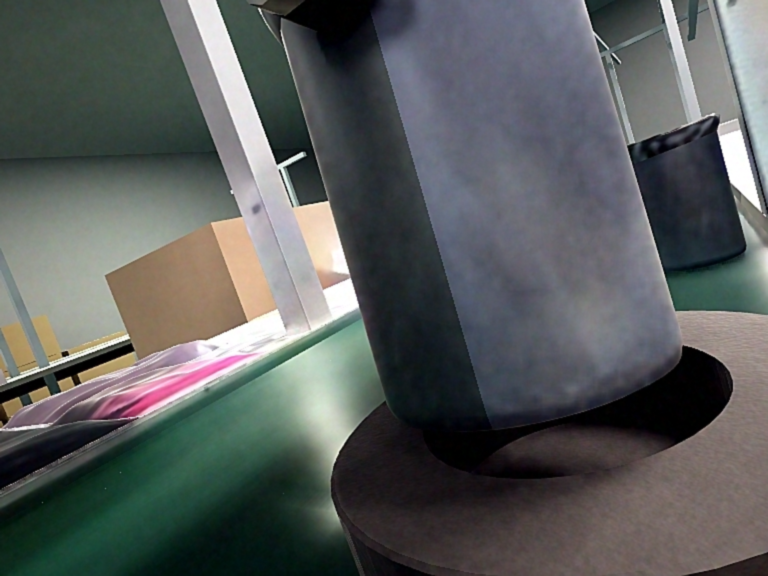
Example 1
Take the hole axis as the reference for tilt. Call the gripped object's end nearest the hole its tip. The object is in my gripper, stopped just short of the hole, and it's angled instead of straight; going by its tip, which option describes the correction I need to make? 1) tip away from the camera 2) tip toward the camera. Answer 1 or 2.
1

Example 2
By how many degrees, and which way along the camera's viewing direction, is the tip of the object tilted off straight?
7° toward the camera

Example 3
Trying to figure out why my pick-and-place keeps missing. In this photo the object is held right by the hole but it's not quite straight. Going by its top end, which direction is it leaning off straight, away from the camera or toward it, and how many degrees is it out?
Away from the camera, 7°

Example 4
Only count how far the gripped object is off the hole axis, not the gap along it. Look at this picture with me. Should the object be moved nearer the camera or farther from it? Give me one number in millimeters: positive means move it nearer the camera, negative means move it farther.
-4.0 mm

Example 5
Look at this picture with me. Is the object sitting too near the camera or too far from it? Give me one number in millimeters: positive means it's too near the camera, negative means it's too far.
+4.0 mm

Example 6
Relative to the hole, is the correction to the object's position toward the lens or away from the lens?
Away from the lens

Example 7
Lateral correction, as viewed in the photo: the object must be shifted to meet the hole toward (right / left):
Right
